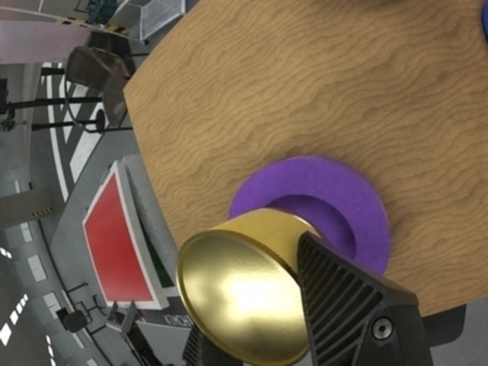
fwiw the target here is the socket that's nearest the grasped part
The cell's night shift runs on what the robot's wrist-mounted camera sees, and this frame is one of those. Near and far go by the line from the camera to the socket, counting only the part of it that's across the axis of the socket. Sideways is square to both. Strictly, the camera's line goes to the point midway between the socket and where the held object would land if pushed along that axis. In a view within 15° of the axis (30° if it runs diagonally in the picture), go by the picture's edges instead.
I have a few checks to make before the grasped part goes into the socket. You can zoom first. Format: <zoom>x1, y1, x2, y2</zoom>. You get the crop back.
<zoom>190, 130, 400, 340</zoom>
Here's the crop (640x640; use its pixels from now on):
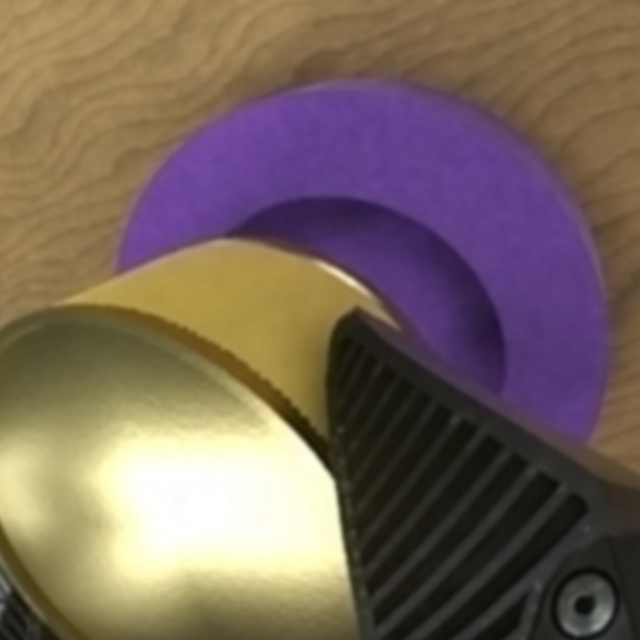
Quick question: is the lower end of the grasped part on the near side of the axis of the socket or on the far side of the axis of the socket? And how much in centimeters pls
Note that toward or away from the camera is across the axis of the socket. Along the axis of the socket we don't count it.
0.07 cm to the near side
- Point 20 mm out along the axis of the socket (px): (303, 405)
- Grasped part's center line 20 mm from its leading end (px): (203, 483)
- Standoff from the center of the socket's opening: 3.45 cm
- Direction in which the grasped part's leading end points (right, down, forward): [0.57, -0.15, 0.81]
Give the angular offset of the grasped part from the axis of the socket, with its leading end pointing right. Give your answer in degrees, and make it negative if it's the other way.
4
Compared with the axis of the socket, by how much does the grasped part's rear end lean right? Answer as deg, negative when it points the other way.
-4
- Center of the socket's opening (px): (335, 362)
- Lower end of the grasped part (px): (261, 429)
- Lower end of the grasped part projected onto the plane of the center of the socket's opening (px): (323, 350)
